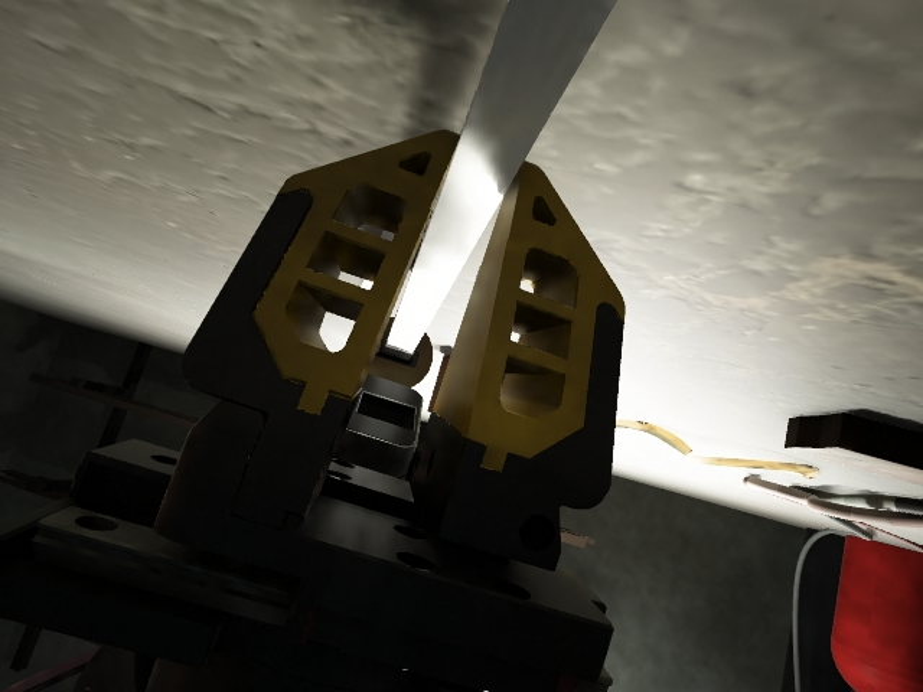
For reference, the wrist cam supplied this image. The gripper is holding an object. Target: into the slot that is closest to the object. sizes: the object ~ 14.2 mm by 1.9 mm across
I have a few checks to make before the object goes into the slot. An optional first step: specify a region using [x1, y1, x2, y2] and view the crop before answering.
[310, 280, 460, 430]
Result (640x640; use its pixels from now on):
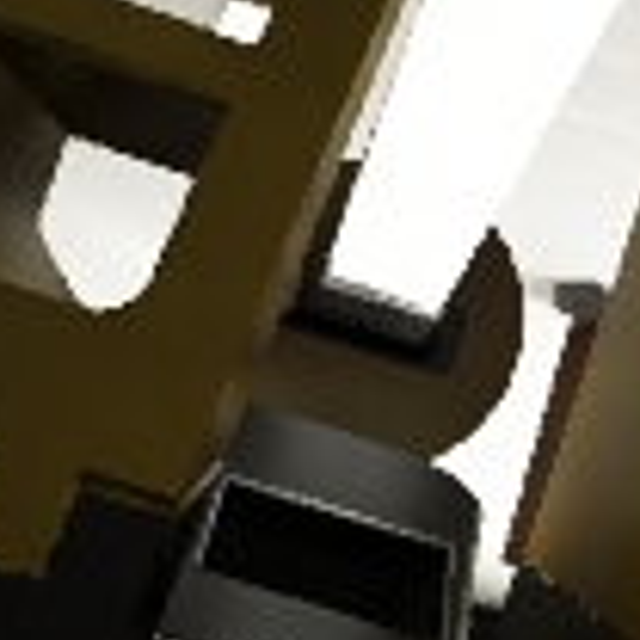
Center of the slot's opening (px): (366, 315)
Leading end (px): (379, 294)
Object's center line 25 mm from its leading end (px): (403, 242)
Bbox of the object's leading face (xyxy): [319, 270, 438, 318]
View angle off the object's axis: 14.6°
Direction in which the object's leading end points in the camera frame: [-0.21, 0.23, 0.95]
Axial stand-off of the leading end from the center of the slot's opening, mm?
Unclear when looking along the axis: probably 0 to 31 mm. A look from the side would settle it.
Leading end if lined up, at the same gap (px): (371, 306)
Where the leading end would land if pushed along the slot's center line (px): (374, 303)
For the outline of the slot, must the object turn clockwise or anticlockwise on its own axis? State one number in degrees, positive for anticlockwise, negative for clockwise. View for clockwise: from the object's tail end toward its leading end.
-1.0
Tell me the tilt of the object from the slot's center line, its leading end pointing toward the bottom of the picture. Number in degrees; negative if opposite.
5.7
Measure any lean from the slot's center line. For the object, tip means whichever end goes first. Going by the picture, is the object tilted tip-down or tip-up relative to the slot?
tip-down
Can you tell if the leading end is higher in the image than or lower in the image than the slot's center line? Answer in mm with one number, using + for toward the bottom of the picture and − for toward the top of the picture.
-1
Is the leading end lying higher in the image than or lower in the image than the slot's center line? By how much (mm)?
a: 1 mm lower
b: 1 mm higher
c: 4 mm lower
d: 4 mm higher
b
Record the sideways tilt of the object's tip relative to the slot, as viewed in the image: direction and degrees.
Left, 2.2°
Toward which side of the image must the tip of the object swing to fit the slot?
Right
